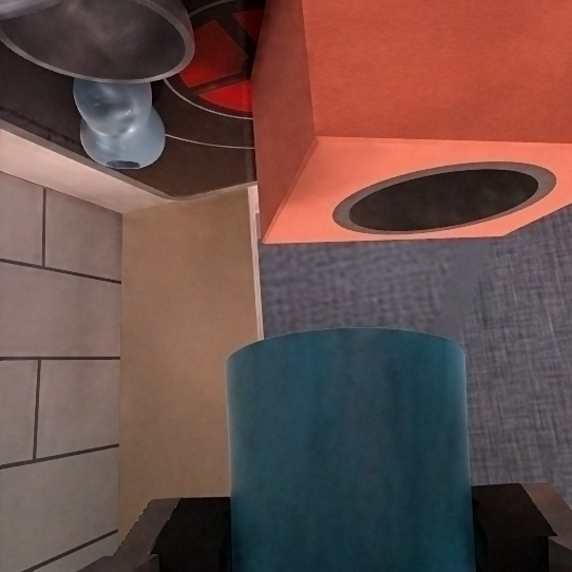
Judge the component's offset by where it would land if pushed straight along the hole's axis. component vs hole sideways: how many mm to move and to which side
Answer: 23.6 mm, right
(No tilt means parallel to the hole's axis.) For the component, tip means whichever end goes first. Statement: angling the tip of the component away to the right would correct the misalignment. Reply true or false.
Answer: false
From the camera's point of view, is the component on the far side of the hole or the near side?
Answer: The near side
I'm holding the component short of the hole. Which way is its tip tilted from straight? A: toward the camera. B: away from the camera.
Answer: B
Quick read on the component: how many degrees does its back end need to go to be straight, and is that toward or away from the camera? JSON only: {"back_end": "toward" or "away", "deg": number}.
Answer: {"back_end": "away", "deg": 14}
